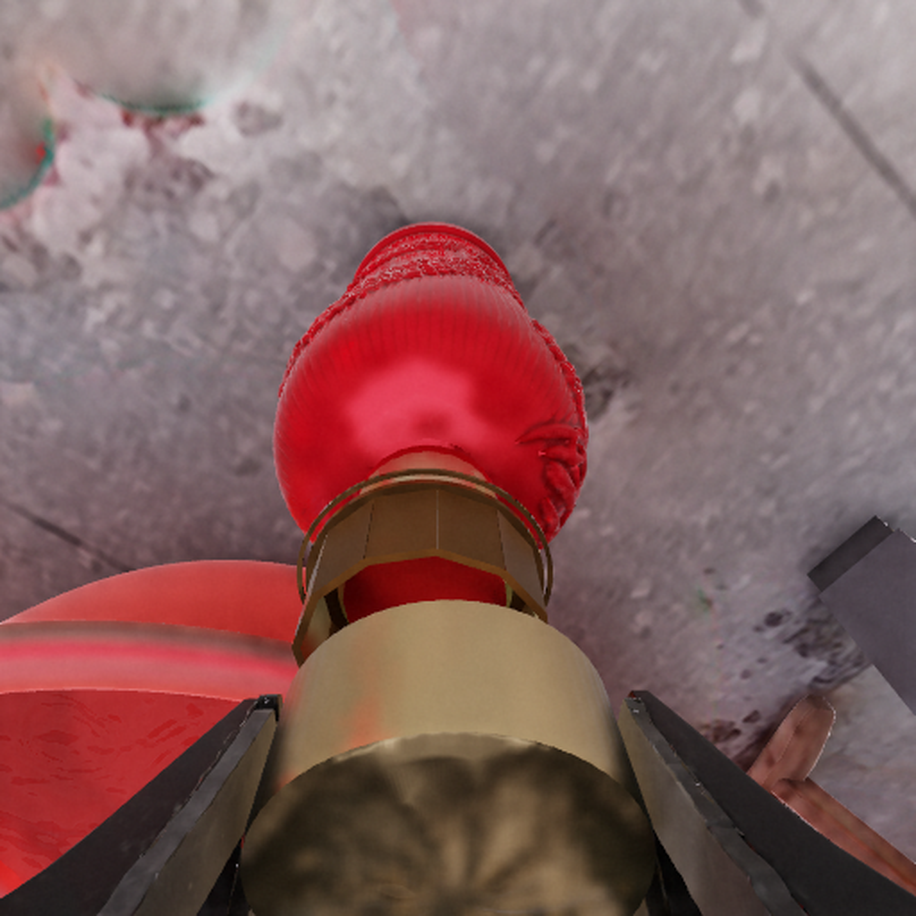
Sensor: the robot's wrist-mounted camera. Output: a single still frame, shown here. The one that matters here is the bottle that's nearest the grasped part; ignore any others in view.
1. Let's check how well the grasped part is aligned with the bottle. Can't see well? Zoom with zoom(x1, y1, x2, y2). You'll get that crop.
zoom(120, 376, 660, 916)
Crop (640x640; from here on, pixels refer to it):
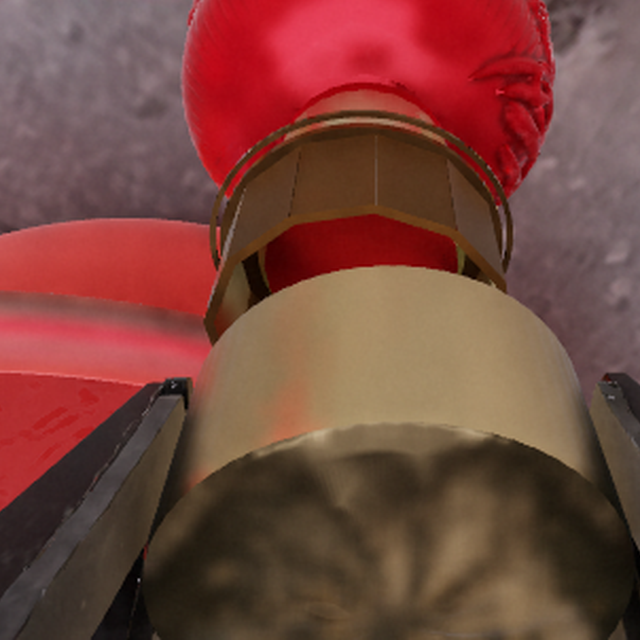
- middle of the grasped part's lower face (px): (387, 417)
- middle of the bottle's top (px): (360, 332)
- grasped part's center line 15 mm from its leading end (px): (389, 531)
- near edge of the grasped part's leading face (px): (390, 262)
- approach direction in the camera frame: [-0.02, -0.45, 0.89]
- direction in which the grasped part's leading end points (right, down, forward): [-0.03, -0.44, 0.90]
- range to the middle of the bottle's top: 11.1 cm
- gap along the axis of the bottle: 0.0122 m
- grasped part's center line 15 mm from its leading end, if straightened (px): (388, 532)
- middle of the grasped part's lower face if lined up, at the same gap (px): (358, 404)
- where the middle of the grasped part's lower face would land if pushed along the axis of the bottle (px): (386, 345)
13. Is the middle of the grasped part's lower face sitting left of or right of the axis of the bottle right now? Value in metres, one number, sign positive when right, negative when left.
0.0035
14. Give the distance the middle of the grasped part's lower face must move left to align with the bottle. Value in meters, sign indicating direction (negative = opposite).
0.0035
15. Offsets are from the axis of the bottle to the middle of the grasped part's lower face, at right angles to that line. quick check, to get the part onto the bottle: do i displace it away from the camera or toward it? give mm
toward the camera, 2.3 mm
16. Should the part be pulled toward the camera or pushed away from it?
pulled
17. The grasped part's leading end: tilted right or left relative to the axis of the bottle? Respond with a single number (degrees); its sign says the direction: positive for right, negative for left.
0
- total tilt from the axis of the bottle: 1 degree
